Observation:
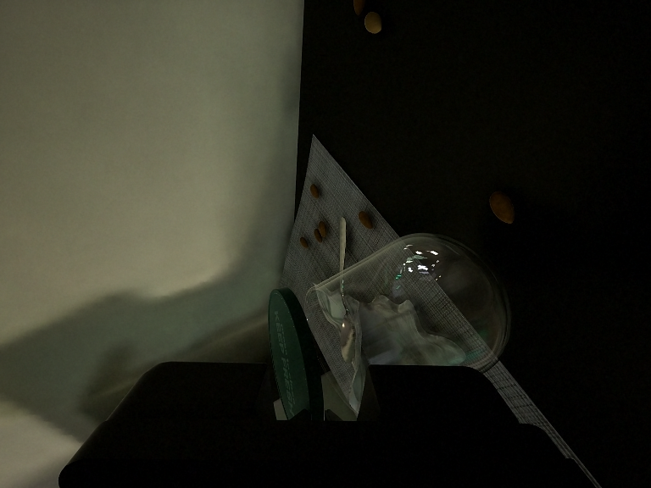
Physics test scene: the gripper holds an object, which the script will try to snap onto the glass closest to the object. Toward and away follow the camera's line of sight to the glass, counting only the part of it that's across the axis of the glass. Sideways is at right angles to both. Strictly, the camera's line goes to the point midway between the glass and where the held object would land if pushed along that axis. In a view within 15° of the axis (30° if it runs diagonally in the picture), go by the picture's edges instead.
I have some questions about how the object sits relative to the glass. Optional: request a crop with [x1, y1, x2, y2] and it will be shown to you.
[180, 210, 450, 480]
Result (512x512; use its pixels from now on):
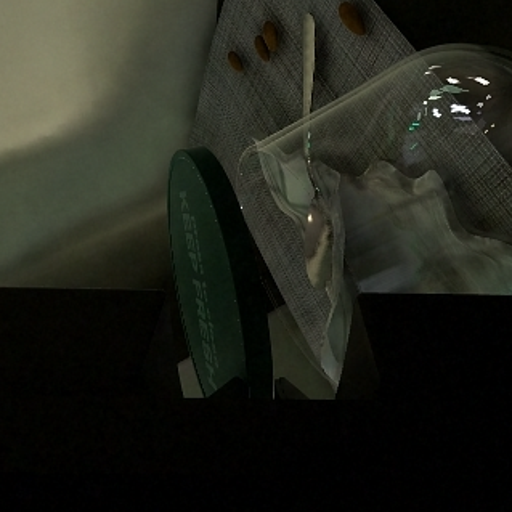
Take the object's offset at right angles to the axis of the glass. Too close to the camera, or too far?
Too far.
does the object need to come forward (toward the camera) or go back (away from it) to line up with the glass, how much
forward, 31.0 mm
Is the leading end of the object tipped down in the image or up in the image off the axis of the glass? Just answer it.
Down
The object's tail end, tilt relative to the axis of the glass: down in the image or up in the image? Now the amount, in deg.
Up, 11°
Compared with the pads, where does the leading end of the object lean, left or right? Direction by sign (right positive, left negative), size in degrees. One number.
67
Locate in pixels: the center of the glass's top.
[293, 265]
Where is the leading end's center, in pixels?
[219, 281]
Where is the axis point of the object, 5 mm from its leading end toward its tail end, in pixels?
[204, 285]
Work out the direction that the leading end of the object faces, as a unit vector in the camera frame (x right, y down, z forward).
[0.92, -0.11, 0.39]
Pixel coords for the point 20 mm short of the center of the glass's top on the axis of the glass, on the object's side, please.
[229, 298]
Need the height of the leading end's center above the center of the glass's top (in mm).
13.6 mm
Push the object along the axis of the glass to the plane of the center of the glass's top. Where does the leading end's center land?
[256, 262]
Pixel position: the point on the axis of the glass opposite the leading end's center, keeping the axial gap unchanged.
[250, 287]
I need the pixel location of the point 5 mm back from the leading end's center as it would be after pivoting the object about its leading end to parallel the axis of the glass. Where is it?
[205, 288]
